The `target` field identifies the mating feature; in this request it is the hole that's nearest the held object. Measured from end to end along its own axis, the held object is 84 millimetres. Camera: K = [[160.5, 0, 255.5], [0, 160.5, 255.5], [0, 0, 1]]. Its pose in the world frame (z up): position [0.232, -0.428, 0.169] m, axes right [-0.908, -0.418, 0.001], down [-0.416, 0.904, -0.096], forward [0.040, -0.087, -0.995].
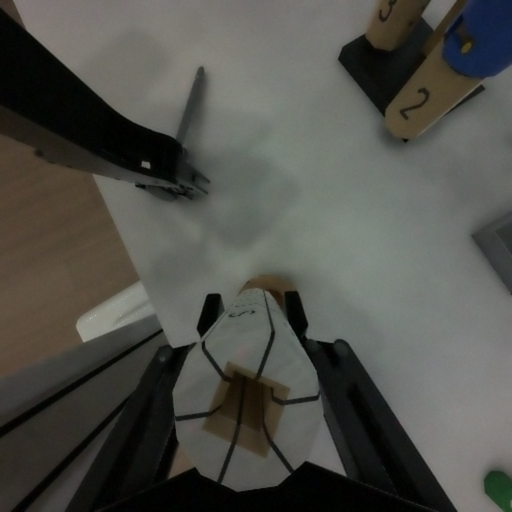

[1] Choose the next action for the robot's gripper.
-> Move the held object 11 mm right and 4 mm toward the bottom of the picture. Then slide it straight in.
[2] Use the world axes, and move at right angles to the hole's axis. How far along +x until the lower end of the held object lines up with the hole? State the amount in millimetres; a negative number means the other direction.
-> -12
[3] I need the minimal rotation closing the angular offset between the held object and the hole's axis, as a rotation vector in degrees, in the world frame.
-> [1, -1, 0]
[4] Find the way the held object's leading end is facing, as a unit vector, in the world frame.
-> [-0.02, -0.01, -1.00]
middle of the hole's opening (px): (268, 310)
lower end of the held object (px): (255, 308)
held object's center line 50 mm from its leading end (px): (252, 337)
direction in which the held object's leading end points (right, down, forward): [0.02, 0.09, 1.00]
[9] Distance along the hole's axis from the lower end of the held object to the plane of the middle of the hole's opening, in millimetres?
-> Hard to tell when looking along the axis: probably 6 to 21 mm. A side view would help.
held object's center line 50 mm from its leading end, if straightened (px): (255, 336)
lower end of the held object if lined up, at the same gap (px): (270, 314)
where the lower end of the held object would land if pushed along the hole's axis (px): (255, 304)
